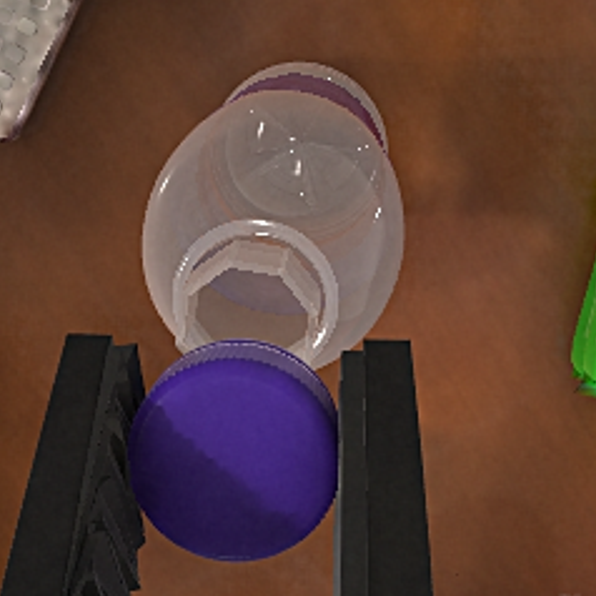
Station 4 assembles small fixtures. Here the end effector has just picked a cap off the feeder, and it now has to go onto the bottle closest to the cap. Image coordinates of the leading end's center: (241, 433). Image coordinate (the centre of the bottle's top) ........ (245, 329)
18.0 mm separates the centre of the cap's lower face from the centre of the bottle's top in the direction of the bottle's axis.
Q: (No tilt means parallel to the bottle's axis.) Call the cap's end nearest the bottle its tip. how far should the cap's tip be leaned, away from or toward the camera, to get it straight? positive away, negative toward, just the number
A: -10°
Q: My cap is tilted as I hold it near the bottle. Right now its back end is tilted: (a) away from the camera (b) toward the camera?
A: b
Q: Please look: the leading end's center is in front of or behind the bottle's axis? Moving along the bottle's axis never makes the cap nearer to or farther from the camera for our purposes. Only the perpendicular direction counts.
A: behind
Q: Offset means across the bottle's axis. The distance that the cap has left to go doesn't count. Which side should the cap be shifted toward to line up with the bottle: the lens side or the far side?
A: the lens side
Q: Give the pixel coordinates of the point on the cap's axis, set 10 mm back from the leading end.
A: (236, 452)
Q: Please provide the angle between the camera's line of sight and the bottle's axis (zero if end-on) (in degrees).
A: 21
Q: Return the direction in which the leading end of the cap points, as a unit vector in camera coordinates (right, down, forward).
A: [0.09, -0.10, 0.99]
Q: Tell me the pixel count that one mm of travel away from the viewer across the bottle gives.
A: 5.6
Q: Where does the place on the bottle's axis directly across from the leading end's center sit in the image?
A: (233, 370)
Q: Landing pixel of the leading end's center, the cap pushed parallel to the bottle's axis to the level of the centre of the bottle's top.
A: (252, 386)
